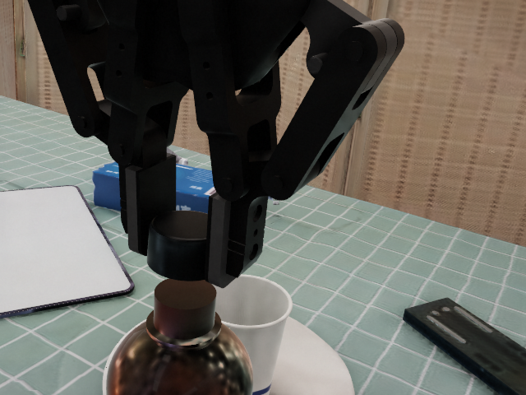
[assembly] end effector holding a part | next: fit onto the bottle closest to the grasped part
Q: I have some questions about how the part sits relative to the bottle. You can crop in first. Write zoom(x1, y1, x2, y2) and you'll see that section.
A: zoom(120, 200, 270, 350)
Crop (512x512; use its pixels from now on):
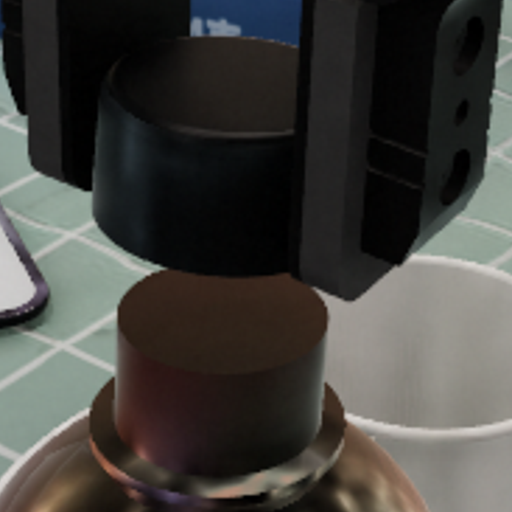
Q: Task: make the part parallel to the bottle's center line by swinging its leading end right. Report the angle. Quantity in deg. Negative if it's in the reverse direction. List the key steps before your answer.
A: Leading end at (225, 212)
10 mm back along its center line: (232, 134)
If it were straight, that would be at (229, 135)
The difference has a component of 3.1 px right
At about 8.84 px/mm, that's 3.1 / 8.84 = 0.4 mm
Its top leans asin(0.4 / 10) = 2° that way, so its leading end points left
=> 2
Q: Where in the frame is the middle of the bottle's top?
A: (223, 313)
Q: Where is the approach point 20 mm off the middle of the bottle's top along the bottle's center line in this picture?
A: (230, 163)
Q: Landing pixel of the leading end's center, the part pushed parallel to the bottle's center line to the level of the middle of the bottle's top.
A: (220, 314)
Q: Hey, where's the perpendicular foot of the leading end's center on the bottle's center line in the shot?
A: (228, 211)
